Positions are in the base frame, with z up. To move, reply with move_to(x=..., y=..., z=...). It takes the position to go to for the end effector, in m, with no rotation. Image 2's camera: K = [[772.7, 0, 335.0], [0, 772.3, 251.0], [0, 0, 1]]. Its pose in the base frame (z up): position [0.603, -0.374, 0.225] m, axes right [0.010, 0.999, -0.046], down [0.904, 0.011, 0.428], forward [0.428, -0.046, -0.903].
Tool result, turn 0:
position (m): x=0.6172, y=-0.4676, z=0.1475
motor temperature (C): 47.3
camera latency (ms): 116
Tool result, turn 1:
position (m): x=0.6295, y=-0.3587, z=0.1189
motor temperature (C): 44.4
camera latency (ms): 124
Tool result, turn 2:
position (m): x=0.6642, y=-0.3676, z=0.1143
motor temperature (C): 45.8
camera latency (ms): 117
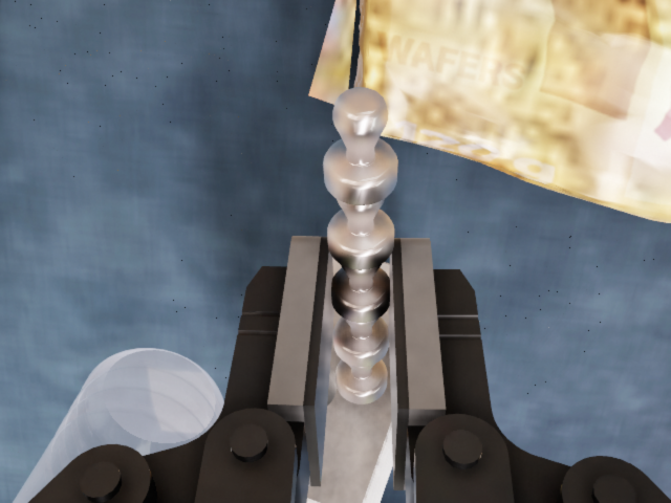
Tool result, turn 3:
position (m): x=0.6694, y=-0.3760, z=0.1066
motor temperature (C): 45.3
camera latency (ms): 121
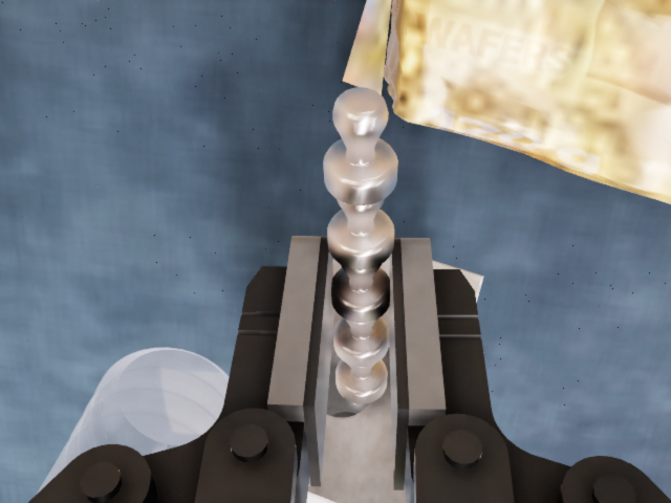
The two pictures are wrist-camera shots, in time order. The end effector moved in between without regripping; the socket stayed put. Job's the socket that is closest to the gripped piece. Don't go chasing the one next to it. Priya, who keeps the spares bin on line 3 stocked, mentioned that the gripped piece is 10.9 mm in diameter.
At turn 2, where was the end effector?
x=0.6642, y=-0.3676, z=0.1143
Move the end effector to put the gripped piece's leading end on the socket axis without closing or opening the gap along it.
move_to(x=0.6695, y=-0.3803, z=0.1067)
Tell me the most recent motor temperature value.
45.3 C
